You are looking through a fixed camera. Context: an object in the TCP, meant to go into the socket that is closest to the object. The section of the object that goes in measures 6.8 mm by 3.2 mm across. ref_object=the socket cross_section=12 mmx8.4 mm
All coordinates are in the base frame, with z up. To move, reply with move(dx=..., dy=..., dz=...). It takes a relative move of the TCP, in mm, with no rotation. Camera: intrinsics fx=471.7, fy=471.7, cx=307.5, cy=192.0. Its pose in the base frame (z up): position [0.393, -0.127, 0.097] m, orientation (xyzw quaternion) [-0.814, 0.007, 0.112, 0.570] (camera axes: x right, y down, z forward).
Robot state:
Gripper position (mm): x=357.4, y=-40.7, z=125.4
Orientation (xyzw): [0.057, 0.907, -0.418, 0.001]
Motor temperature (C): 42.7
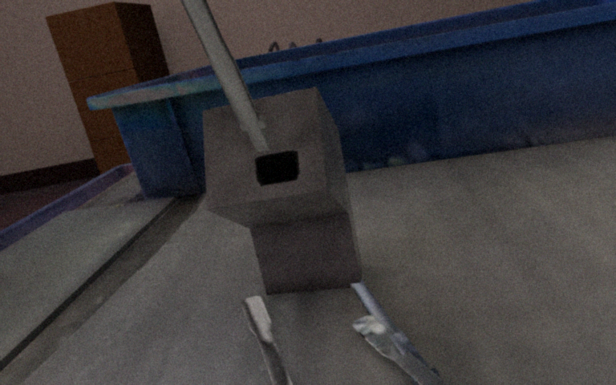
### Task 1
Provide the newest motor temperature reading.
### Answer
42.7 C
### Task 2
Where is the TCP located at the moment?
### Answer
x=357.4, y=-40.7, z=125.4
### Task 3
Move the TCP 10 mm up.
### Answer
move(dx=0.0, dy=0.0, dz=10.0)
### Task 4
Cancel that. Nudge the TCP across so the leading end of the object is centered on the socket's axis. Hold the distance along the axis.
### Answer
move(dx=2.8, dy=-3.4, dz=-4.8)
